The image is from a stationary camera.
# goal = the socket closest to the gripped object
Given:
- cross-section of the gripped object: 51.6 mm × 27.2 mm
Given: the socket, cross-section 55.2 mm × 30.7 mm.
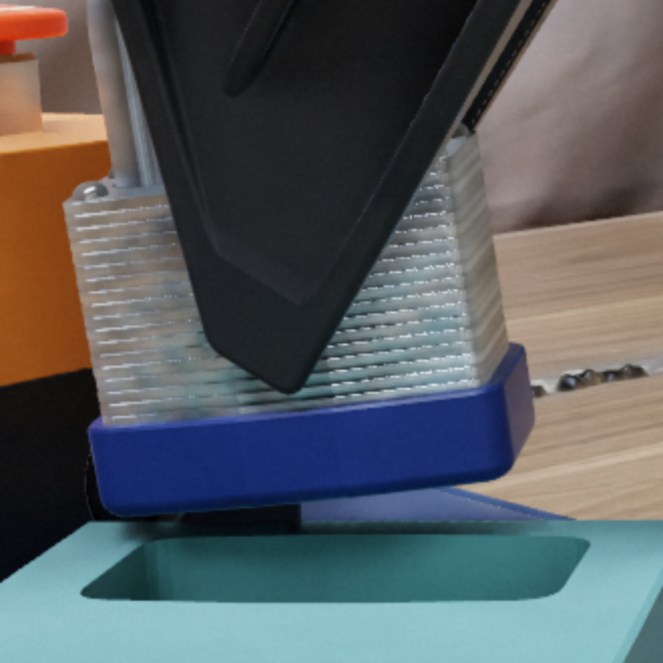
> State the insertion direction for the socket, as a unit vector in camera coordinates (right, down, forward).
[0.05, 0.98, 0.17]
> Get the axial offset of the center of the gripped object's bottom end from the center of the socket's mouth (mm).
5.4 mm
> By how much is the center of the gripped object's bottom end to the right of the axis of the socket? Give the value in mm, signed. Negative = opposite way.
-1.1
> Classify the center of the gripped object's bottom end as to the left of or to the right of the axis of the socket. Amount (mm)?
Left, 1.1 mm
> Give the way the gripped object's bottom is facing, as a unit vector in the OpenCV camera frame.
[0.14, 0.96, 0.22]
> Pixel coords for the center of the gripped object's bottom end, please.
(324, 475)
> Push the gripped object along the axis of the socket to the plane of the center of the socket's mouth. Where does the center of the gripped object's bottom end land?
(326, 518)
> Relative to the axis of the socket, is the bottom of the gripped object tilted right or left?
Right
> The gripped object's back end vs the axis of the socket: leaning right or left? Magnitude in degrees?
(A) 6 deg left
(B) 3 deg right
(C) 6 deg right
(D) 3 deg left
A
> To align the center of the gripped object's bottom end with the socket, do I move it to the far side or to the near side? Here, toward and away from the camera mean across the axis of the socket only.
Near side
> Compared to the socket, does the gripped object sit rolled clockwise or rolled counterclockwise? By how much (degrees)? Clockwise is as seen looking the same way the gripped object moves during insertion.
Counterclockwise, 2 deg
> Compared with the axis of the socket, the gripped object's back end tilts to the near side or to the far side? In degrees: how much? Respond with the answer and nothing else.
Near side, 3 deg
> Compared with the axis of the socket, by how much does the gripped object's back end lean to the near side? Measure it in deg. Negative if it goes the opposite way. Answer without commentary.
3
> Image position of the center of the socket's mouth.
(339, 567)
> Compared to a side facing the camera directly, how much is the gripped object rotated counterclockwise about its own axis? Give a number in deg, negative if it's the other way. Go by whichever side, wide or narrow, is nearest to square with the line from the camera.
-15
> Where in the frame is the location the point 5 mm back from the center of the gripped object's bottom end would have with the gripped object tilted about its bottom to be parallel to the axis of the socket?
(321, 435)
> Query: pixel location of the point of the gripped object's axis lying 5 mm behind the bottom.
(317, 436)
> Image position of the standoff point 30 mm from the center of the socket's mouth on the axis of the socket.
(323, 308)
